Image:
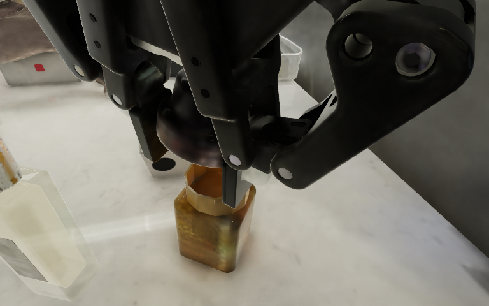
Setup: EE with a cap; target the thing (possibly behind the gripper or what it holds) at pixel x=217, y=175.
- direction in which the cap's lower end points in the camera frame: [-0.29, 0.77, 0.57]
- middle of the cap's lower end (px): (203, 139)
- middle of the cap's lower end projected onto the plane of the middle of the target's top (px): (206, 185)
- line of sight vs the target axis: 48.5 degrees

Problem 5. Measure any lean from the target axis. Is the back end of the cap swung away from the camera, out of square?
No
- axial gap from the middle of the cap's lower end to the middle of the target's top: 31 mm
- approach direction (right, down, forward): [-0.05, 0.80, 0.60]
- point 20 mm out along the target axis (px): (216, 147)
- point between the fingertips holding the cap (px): (200, 171)
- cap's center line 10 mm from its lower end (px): (208, 122)

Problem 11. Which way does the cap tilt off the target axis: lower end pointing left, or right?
left

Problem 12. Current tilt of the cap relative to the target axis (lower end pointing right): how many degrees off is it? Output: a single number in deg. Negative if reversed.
-13.9

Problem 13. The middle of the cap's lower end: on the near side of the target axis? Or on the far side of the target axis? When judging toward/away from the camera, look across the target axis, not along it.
near side
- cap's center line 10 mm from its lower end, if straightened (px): (203, 121)
